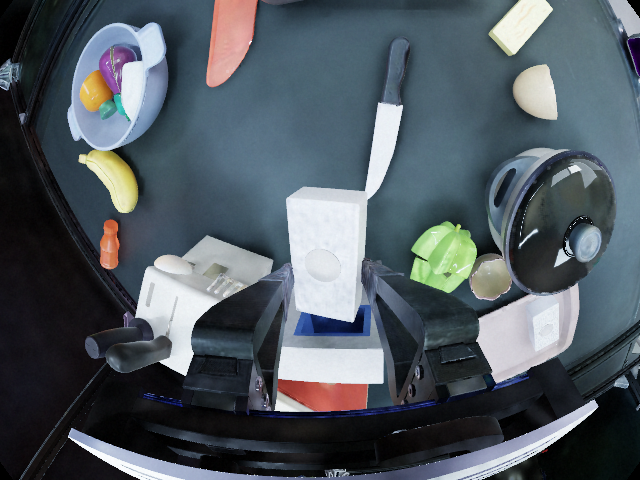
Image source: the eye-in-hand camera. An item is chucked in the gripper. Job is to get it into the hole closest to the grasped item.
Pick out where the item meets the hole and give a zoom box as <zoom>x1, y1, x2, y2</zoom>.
<zoom>210, 150, 440, 380</zoom>
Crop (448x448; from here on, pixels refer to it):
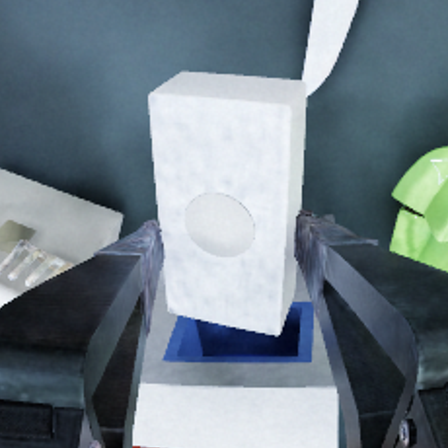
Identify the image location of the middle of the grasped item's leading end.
(232, 304)
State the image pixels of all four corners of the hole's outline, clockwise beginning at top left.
(192, 308), (301, 306), (298, 356), (176, 355)
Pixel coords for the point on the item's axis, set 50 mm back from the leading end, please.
(230, 162)
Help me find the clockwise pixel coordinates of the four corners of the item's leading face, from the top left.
(191, 275), (294, 295), (279, 337), (167, 312)
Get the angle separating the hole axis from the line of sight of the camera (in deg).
48.1°
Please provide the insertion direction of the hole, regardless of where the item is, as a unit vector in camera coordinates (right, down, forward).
[0.16, 0.90, 0.42]
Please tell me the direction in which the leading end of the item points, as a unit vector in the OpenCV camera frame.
[0.03, 0.89, 0.46]
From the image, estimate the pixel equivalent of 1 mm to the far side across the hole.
1.8
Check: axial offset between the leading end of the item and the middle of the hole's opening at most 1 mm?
No
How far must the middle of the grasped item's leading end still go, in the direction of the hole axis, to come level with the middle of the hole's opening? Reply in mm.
21.3 mm
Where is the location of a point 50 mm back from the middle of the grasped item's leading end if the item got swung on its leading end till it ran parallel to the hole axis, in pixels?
(206, 161)
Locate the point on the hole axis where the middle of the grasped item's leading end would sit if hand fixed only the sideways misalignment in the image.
(233, 284)
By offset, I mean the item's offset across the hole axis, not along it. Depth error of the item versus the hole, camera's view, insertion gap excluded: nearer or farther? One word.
nearer
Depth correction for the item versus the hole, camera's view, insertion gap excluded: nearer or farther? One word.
farther
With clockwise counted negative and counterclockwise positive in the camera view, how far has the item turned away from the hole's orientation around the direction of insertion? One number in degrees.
-9.4°
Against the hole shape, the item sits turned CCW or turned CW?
CW
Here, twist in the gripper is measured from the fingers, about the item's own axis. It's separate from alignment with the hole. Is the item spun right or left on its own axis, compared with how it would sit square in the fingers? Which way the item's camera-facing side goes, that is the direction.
Left
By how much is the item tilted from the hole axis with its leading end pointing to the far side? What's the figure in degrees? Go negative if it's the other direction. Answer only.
2.8
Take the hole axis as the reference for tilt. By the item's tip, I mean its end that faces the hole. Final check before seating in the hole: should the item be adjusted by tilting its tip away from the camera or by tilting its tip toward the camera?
It should be adjusted by tilting its tip 2.8° toward the camera.
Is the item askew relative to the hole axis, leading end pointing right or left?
Left
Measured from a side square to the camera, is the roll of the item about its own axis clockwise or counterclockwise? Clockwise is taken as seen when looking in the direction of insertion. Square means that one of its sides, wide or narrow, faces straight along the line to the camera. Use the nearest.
Clockwise
